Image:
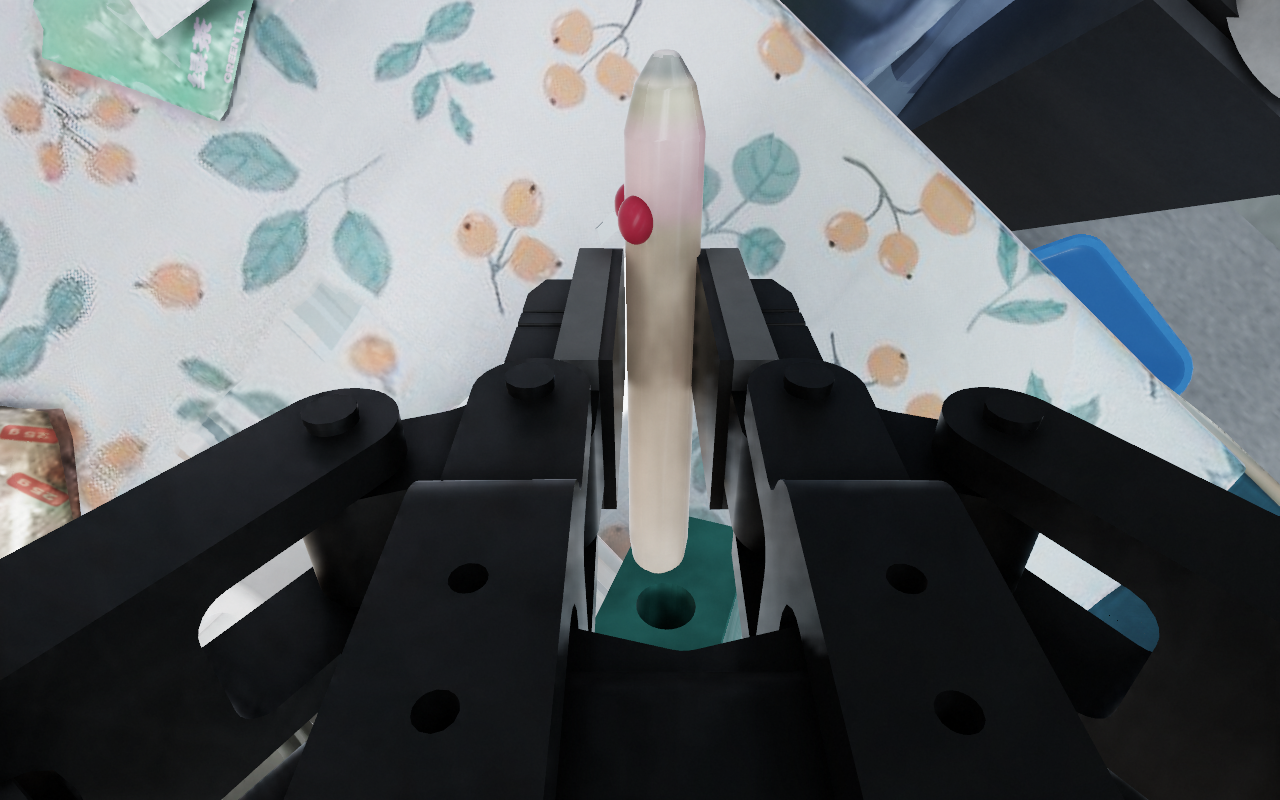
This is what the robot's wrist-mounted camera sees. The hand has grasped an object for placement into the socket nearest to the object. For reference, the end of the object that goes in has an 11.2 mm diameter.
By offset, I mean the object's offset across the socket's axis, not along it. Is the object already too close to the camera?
Yes
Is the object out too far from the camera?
No
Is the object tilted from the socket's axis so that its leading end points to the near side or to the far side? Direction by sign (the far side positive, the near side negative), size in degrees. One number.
-0.2
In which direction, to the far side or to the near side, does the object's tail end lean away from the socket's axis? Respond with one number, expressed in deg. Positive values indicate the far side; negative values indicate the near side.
0.2
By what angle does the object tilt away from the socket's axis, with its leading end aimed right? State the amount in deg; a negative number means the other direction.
0.6
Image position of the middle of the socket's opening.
[665, 605]
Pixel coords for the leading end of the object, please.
[658, 564]
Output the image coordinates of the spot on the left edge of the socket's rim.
[636, 604]
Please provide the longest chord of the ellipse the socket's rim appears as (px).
59 px
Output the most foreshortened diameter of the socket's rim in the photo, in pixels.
46 px
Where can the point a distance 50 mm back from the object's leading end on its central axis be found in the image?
[661, 340]
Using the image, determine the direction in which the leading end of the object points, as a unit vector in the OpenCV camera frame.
[0.00, 0.84, 0.54]
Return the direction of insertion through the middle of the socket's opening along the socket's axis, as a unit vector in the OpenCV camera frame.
[-0.01, 0.84, 0.54]
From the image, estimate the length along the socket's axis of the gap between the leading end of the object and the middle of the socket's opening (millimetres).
13.5 mm
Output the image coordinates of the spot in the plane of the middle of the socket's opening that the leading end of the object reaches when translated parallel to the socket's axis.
[656, 610]
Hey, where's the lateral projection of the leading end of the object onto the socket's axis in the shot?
[667, 559]
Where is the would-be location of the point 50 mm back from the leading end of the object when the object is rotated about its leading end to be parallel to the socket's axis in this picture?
[664, 340]
